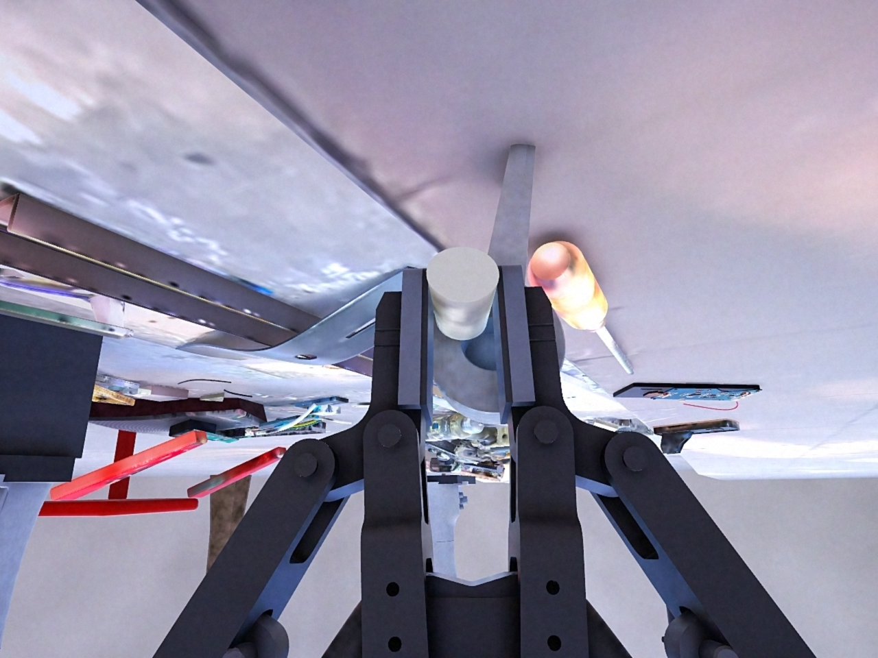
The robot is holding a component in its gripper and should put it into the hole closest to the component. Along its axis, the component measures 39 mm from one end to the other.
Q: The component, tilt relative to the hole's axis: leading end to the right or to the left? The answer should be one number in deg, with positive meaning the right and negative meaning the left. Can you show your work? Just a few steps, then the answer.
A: Leading end at (461, 320)
30 mm back along its center line: (462, 286)
If it were straight, that would be at (454, 286)
The difference has a component of 8.7 px to the right
At about 3.79 px/mm, that's 8.7 / 3.79 = 2.3 mm
Its tail end leans asin(2.3 / 30) = 4° that way, so its leading end points to the left
So: -4
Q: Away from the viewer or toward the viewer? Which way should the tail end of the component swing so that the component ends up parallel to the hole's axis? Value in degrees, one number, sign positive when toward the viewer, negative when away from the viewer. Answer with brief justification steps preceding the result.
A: Leading end at (461, 320)
30 mm back along its center line: (462, 286)
If it were straight, that would be at (454, 286)
The difference has a component of 1.5 px toward the viewer
At about 3.53 px/mm, that's 1.5 / 3.53 = 0.4 mm
Its tail end leans asin(0.4 / 30) = 1° that way, so its leading end points away from the viewer
So: -1
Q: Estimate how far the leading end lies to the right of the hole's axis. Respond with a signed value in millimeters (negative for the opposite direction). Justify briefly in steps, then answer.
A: Leading end at (461, 320), hole at (493, 343)
Gap along the axis ≈ 2.6 mm
Pushed straight in, it lands at (461, 323)
Its miss has a component of 29.3 px to the left
Scale that way ≈ 3.13 px/mm
Offset = 29.3 / 3.13 = 9.4 mm
So: -9.4
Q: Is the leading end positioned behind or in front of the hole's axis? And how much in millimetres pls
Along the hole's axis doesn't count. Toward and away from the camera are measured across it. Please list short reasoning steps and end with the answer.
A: Leading end at (461, 320), hole at (493, 343)
Gap along the axis ≈ 2.6 mm
Pushed straight in, it lands at (461, 323)
Its miss has a component of 23.9 px away from the viewer
Scale that way ≈ 3.0 px/mm
Offset = 23.9 / 3.0 = 8.0 mm
So: 8.0 mm behind
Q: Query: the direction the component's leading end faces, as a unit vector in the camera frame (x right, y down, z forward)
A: [0.03, 0.28, 0.96]
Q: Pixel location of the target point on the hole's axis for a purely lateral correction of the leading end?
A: (493, 341)
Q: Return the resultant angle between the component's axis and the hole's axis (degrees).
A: 4
